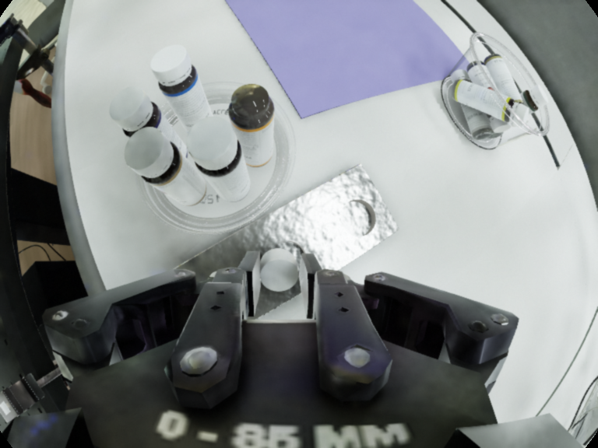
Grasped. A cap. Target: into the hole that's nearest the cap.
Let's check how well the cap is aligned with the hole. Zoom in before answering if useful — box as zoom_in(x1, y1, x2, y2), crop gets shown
zoom_in(220, 200, 330, 310)
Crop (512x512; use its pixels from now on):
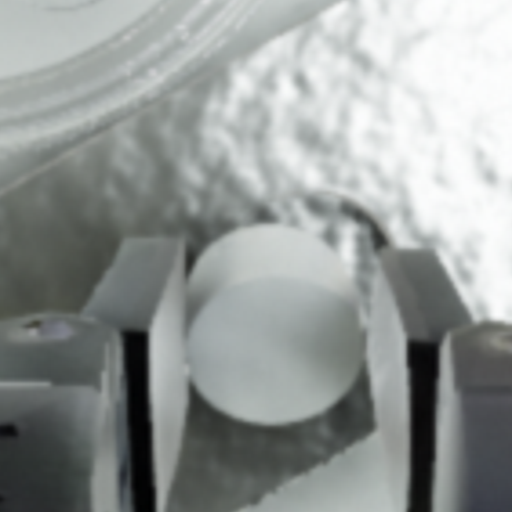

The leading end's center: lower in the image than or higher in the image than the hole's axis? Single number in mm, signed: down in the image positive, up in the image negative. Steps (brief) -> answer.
Leading end at [267, 296], hole at [312, 282]
Gap along the axis ≈ 13.2 mm
Pushed straight in, it lands at [265, 292]
Its miss has a component of 10.6 px down in the image
Scale that way ≈ 7.21 px/mm
Offset = 10.6 / 7.21 = 1.5 mm
Answer: 1.5

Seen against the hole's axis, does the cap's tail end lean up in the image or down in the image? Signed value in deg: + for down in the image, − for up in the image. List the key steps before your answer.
Leading end at [267, 296]
10 mm back along its center line: [273, 337]
If it were straight, that would be at [269, 298]
The difference has a component of 39.7 px down in the image
At about 8.38 px/mm, that's 39.7 / 8.38 = 4.7 mm
Its tail end leans asin(4.7 / 10) = 28° that way, so its leading end points up in the image
Answer: 28
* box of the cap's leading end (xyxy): [185, 223, 349, 363]
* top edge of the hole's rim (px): [312, 189]
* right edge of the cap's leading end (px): [349, 294]
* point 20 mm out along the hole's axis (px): [322, 286]
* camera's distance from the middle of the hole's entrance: 16.1 cm
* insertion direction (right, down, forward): [-0.11, 0.12, 0.99]
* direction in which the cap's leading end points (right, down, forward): [-0.14, -0.36, 0.92]
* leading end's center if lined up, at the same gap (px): [318, 284]
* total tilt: 28°
